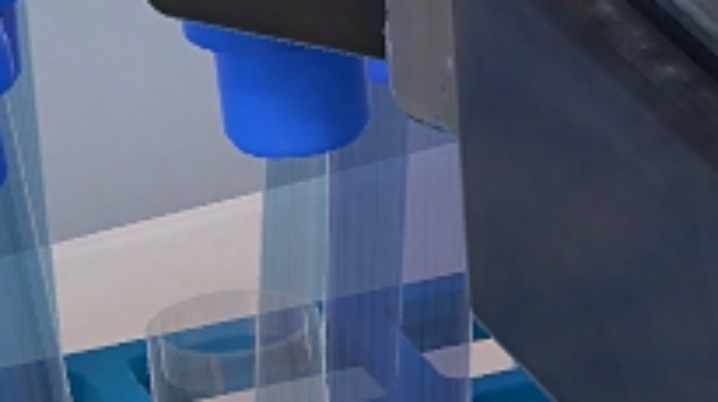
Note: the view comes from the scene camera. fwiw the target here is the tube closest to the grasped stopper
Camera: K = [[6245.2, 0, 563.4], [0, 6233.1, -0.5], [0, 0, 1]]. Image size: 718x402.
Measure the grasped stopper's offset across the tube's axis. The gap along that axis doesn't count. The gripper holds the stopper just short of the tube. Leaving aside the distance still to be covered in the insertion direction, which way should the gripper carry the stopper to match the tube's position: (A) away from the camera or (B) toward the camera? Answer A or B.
B
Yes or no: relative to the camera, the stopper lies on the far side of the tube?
Yes
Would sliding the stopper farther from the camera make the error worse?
Yes
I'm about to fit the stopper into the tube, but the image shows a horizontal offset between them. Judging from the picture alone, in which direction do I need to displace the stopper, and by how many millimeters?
Left, 5.7 mm.
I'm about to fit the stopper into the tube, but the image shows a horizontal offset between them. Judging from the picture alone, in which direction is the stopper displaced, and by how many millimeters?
Right, 5.7 mm.
